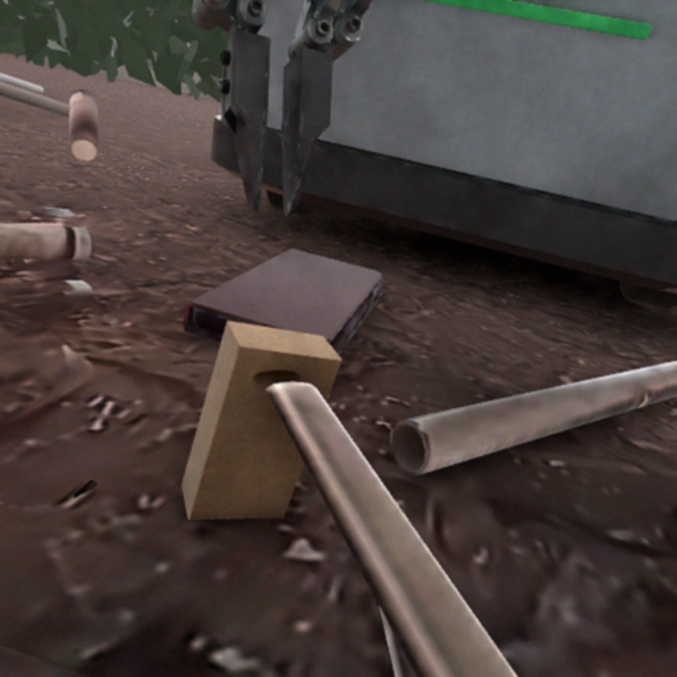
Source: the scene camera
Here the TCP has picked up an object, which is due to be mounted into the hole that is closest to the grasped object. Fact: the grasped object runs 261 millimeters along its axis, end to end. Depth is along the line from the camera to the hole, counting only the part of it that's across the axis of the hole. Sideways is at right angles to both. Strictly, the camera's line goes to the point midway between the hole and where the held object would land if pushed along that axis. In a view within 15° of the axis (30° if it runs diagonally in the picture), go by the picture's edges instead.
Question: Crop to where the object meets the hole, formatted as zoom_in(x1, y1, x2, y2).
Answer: zoom_in(210, 270, 420, 480)
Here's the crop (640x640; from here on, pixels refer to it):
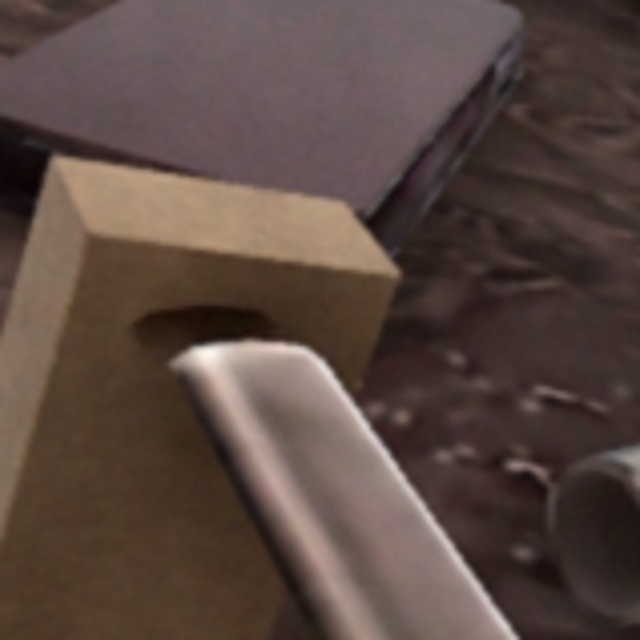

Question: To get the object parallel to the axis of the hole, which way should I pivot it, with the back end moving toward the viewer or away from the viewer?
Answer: away

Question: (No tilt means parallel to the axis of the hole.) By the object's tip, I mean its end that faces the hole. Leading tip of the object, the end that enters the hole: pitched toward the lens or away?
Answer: Away

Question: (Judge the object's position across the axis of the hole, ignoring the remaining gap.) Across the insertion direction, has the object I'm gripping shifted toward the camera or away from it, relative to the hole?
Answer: It has shifted toward the camera.

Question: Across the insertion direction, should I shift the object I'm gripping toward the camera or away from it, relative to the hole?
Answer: I should shift it away from the camera.

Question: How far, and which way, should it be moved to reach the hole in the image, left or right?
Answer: 2.0 mm left

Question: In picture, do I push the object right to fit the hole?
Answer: No

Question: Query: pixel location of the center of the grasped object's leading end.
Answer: (247, 362)

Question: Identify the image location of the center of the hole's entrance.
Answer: (202, 329)

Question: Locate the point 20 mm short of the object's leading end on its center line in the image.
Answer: (327, 493)

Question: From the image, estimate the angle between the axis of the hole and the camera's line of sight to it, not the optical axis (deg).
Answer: 35°

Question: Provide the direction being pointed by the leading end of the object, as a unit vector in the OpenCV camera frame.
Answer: [-0.37, -0.40, 0.84]

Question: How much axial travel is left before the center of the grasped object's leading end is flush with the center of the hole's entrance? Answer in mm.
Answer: 11.5 mm

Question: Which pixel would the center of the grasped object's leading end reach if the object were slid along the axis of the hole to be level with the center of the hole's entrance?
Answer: (209, 296)

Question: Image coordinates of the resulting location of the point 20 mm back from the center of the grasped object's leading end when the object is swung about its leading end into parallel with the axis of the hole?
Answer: (327, 500)
